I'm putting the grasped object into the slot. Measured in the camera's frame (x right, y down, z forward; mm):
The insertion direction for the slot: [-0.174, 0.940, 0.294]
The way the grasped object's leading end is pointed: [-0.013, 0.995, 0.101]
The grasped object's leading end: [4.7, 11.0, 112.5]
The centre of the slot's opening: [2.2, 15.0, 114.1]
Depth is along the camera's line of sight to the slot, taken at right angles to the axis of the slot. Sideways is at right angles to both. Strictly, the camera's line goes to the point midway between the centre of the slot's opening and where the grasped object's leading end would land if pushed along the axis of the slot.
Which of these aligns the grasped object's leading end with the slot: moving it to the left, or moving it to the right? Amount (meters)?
0.0018 m left
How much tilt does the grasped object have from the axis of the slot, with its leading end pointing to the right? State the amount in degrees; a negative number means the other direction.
10.3
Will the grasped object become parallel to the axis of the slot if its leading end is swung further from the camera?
yes
